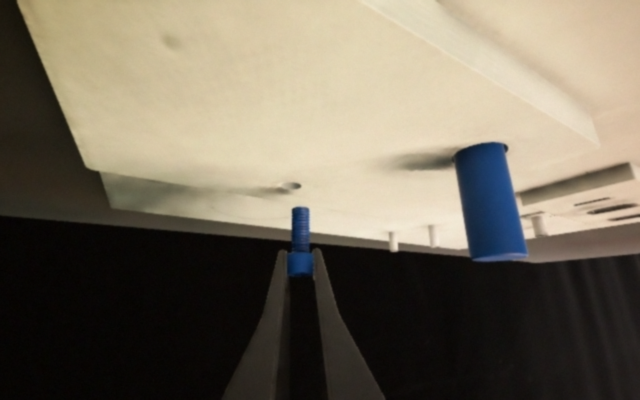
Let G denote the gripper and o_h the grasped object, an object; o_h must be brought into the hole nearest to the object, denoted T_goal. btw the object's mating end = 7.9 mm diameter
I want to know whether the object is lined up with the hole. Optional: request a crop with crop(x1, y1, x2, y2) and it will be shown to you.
crop(230, 160, 360, 290)
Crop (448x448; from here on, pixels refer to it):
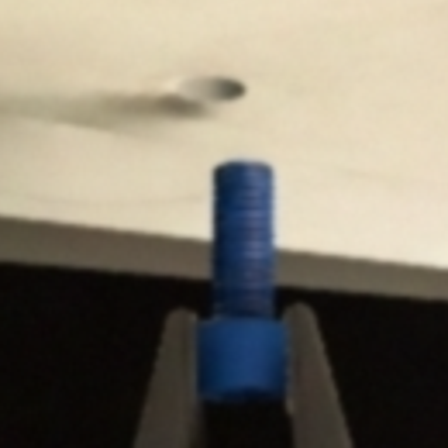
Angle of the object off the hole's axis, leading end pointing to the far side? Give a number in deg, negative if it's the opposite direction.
3
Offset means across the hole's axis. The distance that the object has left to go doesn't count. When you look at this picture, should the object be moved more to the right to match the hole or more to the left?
left
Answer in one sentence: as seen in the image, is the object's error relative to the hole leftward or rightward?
Its error is rightward.
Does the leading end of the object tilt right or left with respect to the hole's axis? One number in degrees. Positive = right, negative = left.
0
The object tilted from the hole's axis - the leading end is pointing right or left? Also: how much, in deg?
0 deg
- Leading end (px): (244, 171)
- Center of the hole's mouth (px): (210, 90)
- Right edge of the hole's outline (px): (245, 91)
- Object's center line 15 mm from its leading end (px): (243, 287)
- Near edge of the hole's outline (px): (210, 77)
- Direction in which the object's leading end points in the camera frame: [-0.02, -0.93, 0.36]
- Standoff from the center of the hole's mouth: 1.00 cm
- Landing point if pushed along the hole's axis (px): (245, 97)
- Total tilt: 3 deg
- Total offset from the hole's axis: 0.50 cm
